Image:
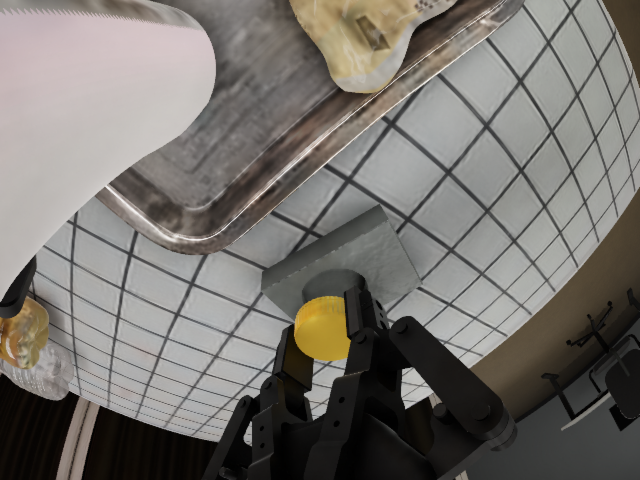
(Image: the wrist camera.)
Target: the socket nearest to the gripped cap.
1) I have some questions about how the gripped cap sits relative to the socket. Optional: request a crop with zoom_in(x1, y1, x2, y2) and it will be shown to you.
zoom_in(260, 240, 420, 400)
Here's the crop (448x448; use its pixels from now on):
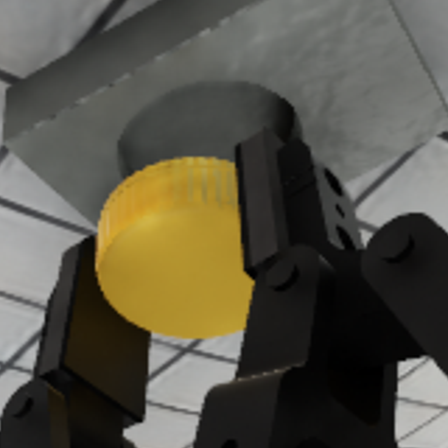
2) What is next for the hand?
Swing the gripped cap's rear end 6 degrees right and 9 degrees away from the camera, pivoting on its leading end. Move the gripped cap 6 mm right and 3 mm towards the camera. Then guide it straight in.
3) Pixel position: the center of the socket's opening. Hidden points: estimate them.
[211, 152]
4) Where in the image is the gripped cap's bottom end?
[195, 232]
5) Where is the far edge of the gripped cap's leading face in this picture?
[206, 297]
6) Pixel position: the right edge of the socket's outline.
[303, 134]
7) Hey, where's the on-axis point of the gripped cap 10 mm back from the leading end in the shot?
[195, 266]
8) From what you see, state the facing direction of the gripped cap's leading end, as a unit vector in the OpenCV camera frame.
[0.02, -0.44, 0.90]
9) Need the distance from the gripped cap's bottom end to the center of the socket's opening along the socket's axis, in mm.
19
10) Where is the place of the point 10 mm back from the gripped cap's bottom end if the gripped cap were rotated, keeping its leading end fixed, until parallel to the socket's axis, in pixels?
[201, 270]
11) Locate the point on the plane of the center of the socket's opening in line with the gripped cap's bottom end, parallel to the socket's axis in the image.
[184, 166]
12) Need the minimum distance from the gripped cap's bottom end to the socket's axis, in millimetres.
7
